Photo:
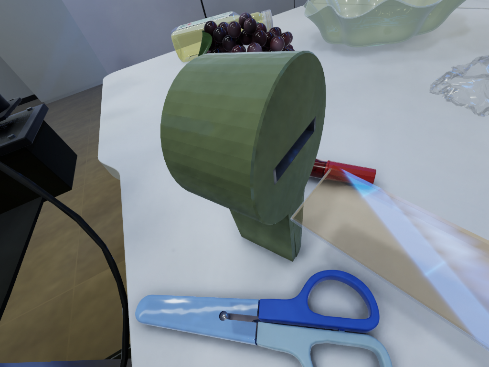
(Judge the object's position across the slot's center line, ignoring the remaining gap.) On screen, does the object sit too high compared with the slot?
No
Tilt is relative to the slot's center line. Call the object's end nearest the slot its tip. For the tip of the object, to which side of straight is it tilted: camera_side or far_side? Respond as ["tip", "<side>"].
["tip", "camera_side"]
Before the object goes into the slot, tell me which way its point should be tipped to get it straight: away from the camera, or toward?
Away
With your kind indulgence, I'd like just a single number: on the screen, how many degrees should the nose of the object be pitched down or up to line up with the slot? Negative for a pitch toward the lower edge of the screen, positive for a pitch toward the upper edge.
-13°
